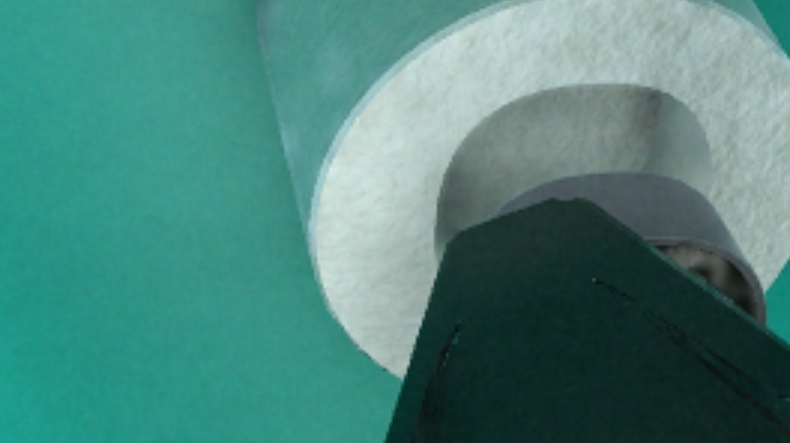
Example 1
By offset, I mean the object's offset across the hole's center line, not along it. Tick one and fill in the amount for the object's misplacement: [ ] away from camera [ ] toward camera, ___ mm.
Toward camera, 1.7 mm

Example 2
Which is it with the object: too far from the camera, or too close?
Too close to the camera, 1.7 mm.

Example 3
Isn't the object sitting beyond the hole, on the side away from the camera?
No

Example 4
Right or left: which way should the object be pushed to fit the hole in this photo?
It should be pushed to the right.
